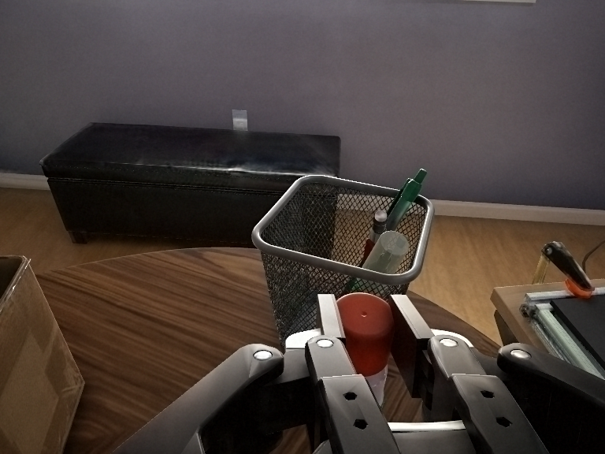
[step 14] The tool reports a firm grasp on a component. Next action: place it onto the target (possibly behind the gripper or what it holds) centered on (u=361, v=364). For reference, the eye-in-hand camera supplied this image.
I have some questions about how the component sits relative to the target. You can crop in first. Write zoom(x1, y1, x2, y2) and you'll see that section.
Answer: zoom(280, 290, 440, 450)
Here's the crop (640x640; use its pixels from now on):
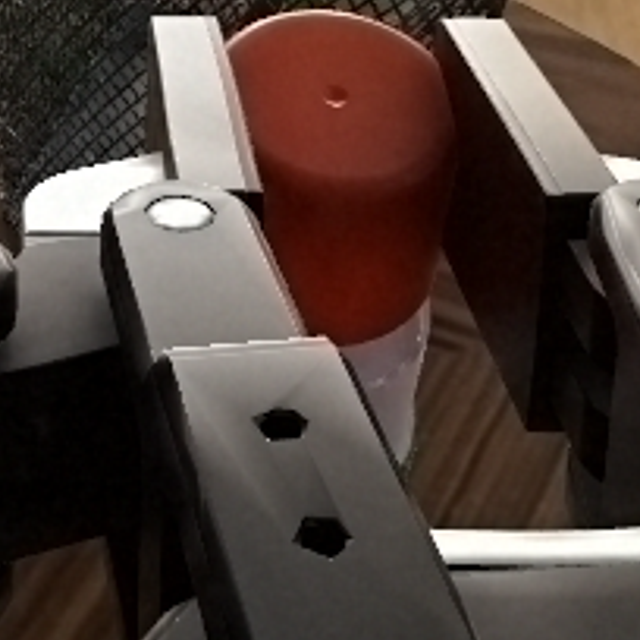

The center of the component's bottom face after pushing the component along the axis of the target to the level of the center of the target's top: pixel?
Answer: x=297, y=318

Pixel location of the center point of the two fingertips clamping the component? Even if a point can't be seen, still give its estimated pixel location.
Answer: x=321, y=108

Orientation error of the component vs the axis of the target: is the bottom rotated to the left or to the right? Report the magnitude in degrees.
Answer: 0°

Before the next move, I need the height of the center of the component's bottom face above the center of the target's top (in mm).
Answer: 12.9

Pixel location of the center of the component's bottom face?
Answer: x=310, y=240

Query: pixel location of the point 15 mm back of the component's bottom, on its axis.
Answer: x=327, y=141

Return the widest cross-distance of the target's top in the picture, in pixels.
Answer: 215

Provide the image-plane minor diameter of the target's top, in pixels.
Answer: 172

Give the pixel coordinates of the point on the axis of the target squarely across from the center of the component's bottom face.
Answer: x=339, y=221

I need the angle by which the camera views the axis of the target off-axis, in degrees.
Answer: 38

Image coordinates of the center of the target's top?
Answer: x=325, y=299

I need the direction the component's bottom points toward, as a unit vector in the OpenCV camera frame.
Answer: [-0.04, 0.82, 0.56]

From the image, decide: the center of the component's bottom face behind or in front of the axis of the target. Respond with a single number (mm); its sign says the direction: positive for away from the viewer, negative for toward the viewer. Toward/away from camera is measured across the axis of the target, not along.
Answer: -3.4

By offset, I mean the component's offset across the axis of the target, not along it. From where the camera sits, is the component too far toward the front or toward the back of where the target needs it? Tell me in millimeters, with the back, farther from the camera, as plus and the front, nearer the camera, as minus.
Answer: -3.4 mm
